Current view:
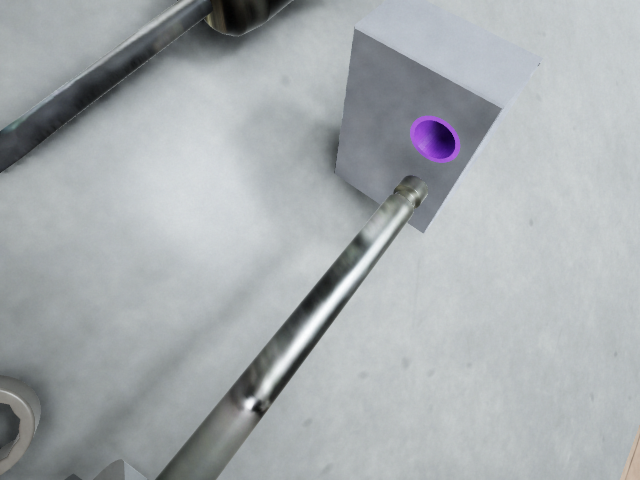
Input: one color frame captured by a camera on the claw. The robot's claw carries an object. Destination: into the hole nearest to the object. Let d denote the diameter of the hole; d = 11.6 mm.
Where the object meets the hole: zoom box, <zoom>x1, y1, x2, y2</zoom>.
<zoom>340, 90, 540, 290</zoom>
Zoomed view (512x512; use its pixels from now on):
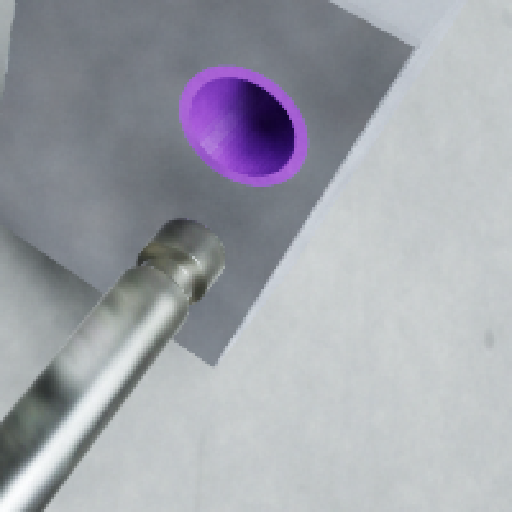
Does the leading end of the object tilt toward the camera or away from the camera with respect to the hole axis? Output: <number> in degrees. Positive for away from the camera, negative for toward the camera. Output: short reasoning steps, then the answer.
If it were straight, the object would be seen about 52° from end-on
It's seen about 46° from end-on
Its tail end leans 52 - 46 = 6° toward the camera, so its leading end points away from the camera
Answer: 6
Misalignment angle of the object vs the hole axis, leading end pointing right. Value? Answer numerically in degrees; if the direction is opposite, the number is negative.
-1
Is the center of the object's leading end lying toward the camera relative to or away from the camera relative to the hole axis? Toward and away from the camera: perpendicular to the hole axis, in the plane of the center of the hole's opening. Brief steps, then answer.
Leading end at (191, 247), hole at (241, 128)
Gap along the axis ≈ 8.3 mm
Pushed straight in, it lands at (232, 200)
Its miss has a component of 61.6 px away from the camera
Scale that way ≈ 6.84 px/mm
Offset = 61.6 / 6.84 = 9.0 mm
Answer: away
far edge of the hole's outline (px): (215, 160)
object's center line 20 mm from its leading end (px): (96, 370)
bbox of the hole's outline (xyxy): [190, 77, 295, 175]
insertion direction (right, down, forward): [0.63, -0.68, 0.38]
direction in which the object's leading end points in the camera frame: [0.58, -0.65, 0.49]
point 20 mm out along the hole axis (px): (131, 253)
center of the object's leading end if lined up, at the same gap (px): (198, 177)
